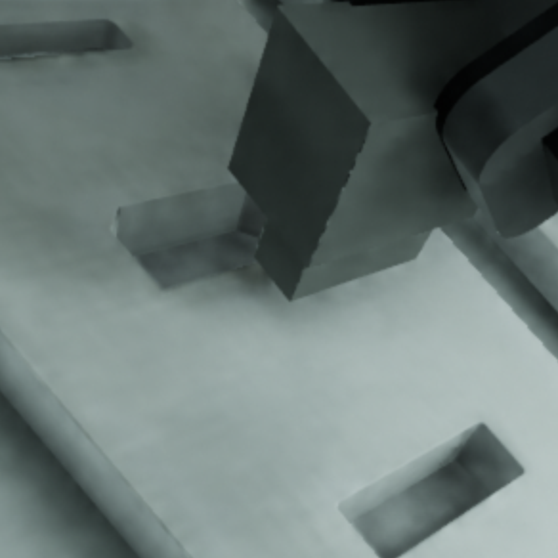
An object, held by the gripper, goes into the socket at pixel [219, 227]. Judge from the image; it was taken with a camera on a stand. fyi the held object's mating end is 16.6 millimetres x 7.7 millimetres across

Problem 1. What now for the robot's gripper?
Swing the object's back end 2 degrees left and 3 degrees away from the camera, pivoting on its bottom. Shift the object 11 mm left and 4 mm away from the camera. Then push it straight in.
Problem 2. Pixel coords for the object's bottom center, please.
[334, 250]
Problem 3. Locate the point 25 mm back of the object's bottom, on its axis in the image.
[420, 68]
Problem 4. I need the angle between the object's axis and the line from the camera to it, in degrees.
44 degrees
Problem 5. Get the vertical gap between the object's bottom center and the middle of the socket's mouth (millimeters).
7 mm
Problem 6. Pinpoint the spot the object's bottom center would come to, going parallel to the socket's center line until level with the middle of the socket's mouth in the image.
[318, 292]
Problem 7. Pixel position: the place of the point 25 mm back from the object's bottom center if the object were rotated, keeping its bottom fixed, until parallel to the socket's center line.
[411, 54]
